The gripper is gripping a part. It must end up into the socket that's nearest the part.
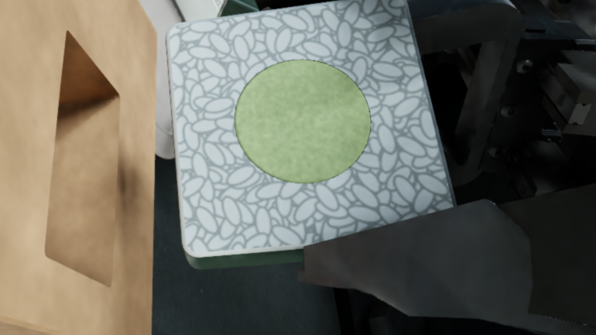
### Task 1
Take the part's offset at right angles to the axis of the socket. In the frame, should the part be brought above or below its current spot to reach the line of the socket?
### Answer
Above

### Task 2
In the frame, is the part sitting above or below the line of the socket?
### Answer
Below

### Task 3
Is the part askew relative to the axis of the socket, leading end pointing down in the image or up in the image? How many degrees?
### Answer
up, 2°

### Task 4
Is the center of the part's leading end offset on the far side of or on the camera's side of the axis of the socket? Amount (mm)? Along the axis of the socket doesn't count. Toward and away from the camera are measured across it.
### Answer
camera's side, 2 mm

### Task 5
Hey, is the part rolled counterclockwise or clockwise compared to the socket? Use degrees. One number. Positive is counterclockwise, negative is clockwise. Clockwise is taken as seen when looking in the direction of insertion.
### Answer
9

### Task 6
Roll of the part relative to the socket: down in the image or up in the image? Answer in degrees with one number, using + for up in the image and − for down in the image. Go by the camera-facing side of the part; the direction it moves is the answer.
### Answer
-9

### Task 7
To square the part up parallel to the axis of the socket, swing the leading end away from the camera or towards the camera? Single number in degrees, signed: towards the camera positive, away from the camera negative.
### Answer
-14

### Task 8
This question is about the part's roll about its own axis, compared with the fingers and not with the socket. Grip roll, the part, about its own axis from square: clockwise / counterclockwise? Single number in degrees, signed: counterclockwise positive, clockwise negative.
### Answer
10

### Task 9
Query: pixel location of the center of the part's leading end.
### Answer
(176,153)

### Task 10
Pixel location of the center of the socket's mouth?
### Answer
(89,161)

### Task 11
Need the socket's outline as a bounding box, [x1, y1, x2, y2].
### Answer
[43, 27, 121, 288]

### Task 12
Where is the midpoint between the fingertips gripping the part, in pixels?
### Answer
(291,142)

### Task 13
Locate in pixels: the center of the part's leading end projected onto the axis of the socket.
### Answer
(179,148)

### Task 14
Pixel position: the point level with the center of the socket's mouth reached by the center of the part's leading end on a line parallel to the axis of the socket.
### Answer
(85,165)
